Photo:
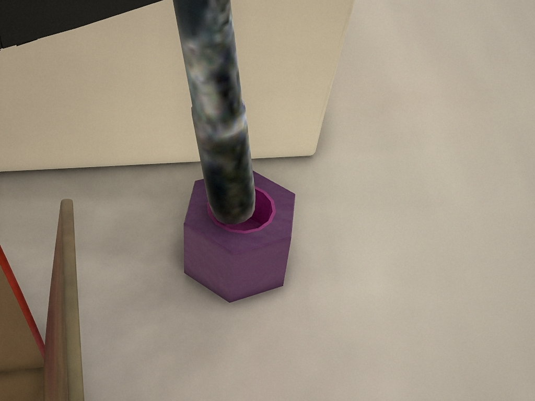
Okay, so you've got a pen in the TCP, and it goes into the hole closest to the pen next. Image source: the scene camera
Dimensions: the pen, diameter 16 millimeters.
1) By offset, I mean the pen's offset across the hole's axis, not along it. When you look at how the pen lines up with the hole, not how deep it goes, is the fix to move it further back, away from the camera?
Yes
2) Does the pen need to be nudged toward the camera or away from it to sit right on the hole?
Away from it
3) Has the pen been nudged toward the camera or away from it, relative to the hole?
Toward it
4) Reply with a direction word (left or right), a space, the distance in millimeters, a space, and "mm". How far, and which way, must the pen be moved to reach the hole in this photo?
right 2 mm
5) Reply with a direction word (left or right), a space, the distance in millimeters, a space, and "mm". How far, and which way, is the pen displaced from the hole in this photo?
left 2 mm
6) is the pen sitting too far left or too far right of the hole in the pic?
too far left
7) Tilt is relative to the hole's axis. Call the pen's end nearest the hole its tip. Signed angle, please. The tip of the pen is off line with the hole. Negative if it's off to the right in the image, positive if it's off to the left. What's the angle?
-9°
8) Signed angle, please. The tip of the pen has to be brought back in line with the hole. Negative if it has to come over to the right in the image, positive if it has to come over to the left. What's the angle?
9°
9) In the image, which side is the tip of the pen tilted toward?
Right
